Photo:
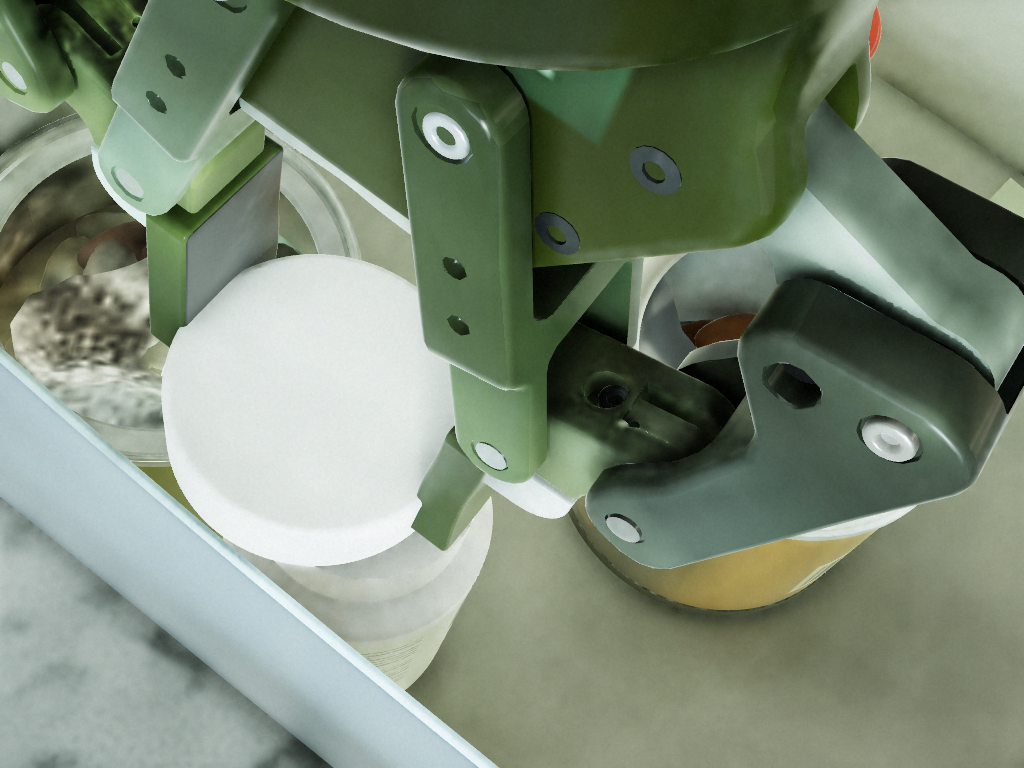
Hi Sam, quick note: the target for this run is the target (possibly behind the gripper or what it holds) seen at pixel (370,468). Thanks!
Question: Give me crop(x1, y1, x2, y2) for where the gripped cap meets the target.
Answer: crop(0, 100, 590, 690)
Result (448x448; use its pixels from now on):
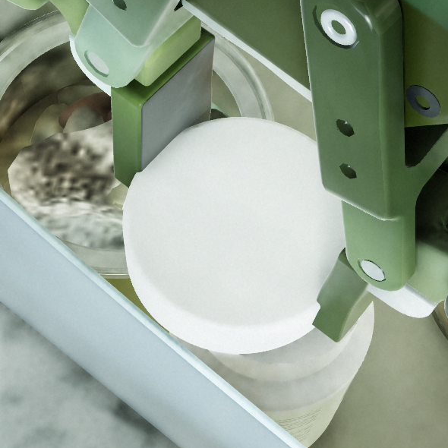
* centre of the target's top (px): (281, 279)
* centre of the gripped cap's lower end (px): (240, 247)
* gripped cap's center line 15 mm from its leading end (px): (244, 219)
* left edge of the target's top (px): (193, 263)
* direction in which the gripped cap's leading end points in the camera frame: [-0.18, 0.40, 0.90]
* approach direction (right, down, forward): [-0.18, 0.42, 0.89]
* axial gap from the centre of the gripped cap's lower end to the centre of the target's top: 23 mm
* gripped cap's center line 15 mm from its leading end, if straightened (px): (244, 218)
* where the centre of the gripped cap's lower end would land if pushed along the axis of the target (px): (235, 286)

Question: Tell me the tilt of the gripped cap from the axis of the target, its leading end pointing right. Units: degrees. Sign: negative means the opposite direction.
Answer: 0

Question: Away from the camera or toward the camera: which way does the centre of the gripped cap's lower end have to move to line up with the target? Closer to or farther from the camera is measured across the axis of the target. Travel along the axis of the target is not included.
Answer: away

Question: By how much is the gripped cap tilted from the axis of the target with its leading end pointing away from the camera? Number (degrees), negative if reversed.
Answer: +1
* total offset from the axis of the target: 11 mm
